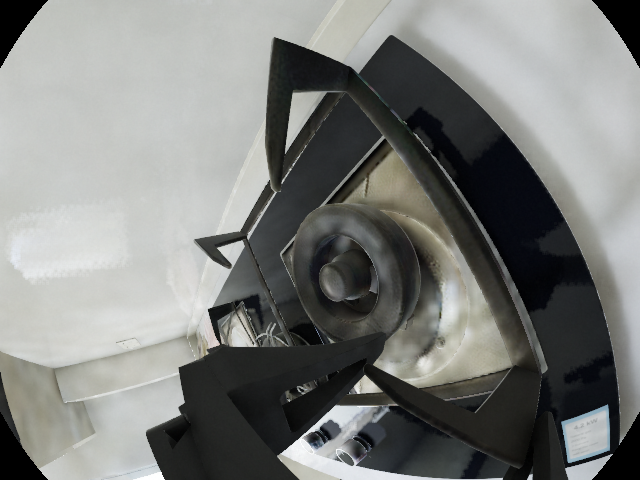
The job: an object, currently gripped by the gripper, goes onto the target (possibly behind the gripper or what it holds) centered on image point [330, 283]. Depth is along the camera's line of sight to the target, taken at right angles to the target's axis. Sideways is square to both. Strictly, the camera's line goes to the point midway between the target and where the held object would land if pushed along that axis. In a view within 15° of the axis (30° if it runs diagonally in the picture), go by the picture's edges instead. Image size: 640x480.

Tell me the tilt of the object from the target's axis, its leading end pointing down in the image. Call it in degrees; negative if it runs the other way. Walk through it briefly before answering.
Leading end at (333, 282)
50 mm back along its center line: (278, 303)
If it were straight, that would be at (278, 302)
The difference has a component of 1.5 px down in the image
At about 1.57 px/mm, that's 1.5 / 1.57 = 1.0 mm
Its tail end leans asin(1.0 / 50) = 1° that way, so its leading end points up in the image
So: -1
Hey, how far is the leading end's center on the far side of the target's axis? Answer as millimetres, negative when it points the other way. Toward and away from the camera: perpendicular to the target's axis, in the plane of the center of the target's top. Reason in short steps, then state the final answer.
Leading end at (333, 282), target at (330, 283)
Gap along the axis ≈ 6.3 mm
Pushed straight on, it lands at (339, 279)
Its miss has a component of 9.2 px towards the camera
Scale that way ≈ 0.85 px/mm
Offset = 9.2 / 0.85 = 10.8 mm
So: -10.8
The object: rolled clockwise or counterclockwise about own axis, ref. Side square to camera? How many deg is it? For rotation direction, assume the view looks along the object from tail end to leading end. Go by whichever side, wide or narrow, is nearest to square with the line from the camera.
7° counterclockwise
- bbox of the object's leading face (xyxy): [239, 64, 543, 404]
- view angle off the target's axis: 49°
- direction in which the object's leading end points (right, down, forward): [0.73, -0.17, 0.67]
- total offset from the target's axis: 10.7 mm
